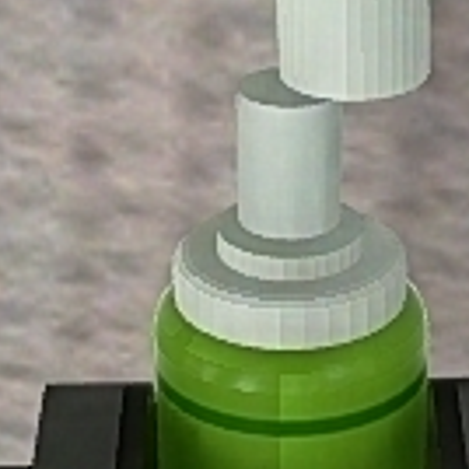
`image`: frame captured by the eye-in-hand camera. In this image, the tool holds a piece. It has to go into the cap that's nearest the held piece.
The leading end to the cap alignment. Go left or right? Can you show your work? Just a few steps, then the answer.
Leading end at (289, 86), cap at (354, 71)
Gap along the axis ≈ 0.2 mm
Pushed straight in, it lands at (289, 83)
Its miss has a component of 65.3 px left
Scale that way ≈ 16.39 px/mm
Offset = 65.3 / 16.39 = 4.0 mm
So: right
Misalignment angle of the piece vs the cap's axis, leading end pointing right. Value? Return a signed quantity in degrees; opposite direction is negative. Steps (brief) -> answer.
Leading end at (289, 86)
20 mm back along its center line: (292, 370)
If it were straight, that would be at (300, 372)
The difference has a component of 8.5 px left
At about 15.43 px/mm, that's 8.5 / 15.43 = 0.6 mm
Its back end leans asin(0.6 / 20) = 2° that way, so its leading end points right
So: 2
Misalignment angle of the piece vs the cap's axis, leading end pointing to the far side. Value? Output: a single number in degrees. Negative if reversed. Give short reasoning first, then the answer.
Leading end at (289, 86)
20 mm back along its center line: (292, 370)
If it were straight, that would be at (300, 372)
The difference has a component of 1.4 px to the far side
At about 7.66 px/mm, that's 1.4 / 7.66 = 0.2 mm
Its back end leans asin(0.2 / 20) = 1° that way, so its leading end points to the near side
So: -1
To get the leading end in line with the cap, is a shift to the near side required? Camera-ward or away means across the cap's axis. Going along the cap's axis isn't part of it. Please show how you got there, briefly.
Leading end at (289, 86), cap at (354, 71)
Gap along the axis ≈ 0.2 mm
Pushed straight in, it lands at (289, 83)
Its miss has a component of 10.3 px to the near side
Scale that way ≈ 6.15 px/mm
Offset = 10.3 / 6.15 = 1.7 mm
So: no
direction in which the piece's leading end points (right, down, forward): [0.02, -0.89, -0.46]
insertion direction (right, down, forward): [-0.01, -0.89, -0.45]
